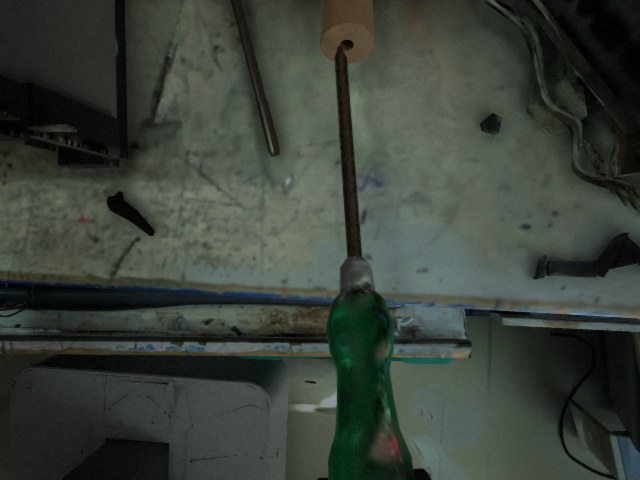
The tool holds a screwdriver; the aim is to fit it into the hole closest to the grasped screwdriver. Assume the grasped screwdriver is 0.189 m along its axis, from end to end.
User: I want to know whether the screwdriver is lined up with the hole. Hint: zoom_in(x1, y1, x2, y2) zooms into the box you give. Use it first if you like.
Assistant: zoom_in(300, 0, 420, 120)
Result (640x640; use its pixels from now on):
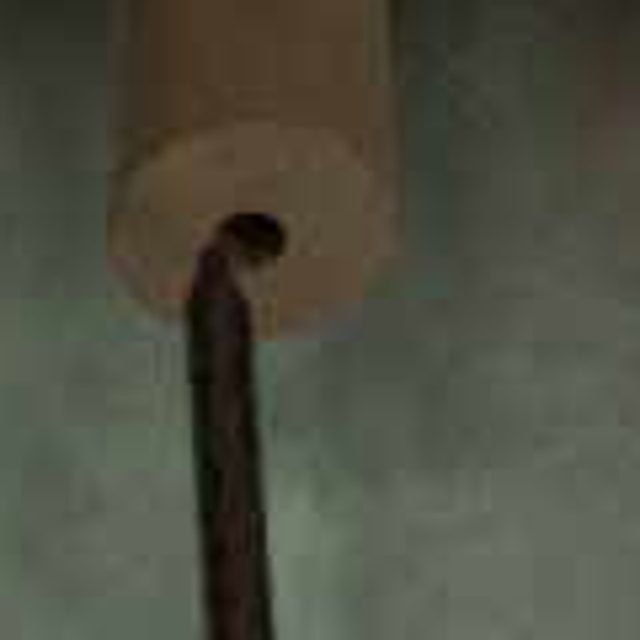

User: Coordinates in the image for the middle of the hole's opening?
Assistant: (249, 241)

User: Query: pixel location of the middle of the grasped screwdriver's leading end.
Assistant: (212, 251)

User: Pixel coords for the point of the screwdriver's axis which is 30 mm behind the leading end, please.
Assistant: (236, 582)

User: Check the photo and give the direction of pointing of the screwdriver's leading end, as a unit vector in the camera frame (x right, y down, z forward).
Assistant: [-0.04, -0.93, 0.38]

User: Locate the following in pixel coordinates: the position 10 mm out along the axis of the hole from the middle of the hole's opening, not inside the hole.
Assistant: (250, 345)

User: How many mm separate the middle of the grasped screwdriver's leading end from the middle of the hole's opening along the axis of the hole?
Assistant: 5 mm

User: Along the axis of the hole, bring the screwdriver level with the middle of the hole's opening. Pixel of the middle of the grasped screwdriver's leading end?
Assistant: (212, 198)

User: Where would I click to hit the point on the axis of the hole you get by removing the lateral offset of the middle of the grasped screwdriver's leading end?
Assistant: (249, 293)

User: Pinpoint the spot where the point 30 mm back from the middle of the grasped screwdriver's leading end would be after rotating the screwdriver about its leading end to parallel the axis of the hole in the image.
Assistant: (211, 587)

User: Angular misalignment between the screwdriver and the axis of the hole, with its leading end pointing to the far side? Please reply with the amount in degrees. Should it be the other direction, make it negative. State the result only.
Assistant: +0.7

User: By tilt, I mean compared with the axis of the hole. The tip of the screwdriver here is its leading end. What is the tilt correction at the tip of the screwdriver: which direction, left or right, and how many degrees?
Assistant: Right, 3.4°

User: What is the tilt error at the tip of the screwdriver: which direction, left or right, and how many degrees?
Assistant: Left, 3.4°

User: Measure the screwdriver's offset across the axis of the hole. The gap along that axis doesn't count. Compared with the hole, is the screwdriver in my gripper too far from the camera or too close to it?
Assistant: It's too close to the camera.

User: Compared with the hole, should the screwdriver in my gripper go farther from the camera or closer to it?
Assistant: It should go farther from the camera.
